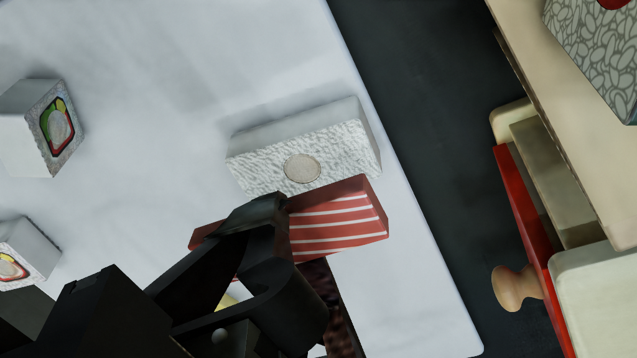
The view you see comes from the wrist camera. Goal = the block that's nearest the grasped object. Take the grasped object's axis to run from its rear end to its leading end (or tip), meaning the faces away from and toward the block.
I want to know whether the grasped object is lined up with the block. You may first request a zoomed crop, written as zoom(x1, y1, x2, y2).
zoom(100, 0, 420, 320)
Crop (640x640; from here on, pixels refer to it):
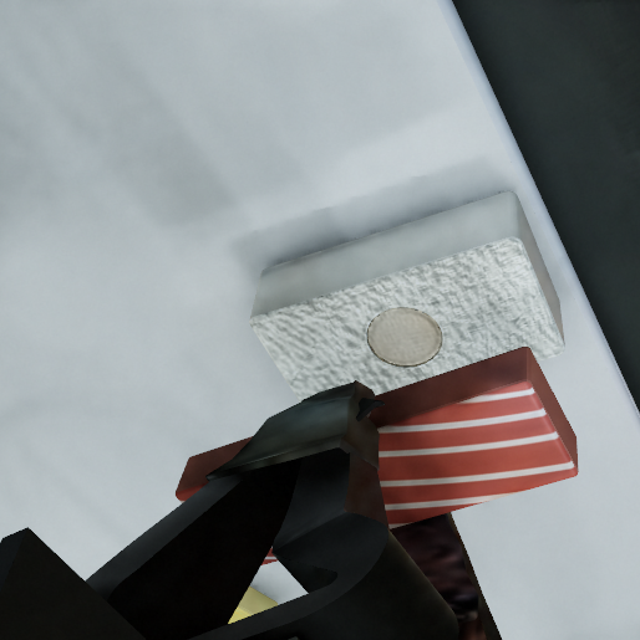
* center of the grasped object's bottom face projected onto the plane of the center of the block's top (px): (396, 294)
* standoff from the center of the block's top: 52.3 mm
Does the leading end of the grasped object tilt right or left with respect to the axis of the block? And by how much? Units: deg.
1 degree right
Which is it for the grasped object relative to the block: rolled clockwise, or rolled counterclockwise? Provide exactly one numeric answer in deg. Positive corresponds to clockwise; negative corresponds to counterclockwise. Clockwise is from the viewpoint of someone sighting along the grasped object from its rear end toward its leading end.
-4
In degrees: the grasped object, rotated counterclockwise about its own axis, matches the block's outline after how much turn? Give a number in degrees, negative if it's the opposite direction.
-4
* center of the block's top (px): (407, 337)
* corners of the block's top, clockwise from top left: (245, 319), (518, 234), (567, 355), (314, 425)
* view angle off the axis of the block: 38 degrees
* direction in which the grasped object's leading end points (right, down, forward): [0.06, -0.62, 0.78]
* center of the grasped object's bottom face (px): (376, 447)
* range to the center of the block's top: 24.2 cm
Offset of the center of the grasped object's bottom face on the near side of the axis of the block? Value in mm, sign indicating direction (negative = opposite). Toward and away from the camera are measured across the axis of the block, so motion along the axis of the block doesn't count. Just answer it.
12.7
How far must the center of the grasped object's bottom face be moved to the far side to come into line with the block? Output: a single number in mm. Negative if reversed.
12.7
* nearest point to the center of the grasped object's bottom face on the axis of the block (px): (391, 492)
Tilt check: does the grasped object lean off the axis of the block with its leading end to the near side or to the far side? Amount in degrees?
1 degree to the far side
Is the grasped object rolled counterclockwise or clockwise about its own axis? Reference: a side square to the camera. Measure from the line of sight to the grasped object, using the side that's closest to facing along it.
counterclockwise
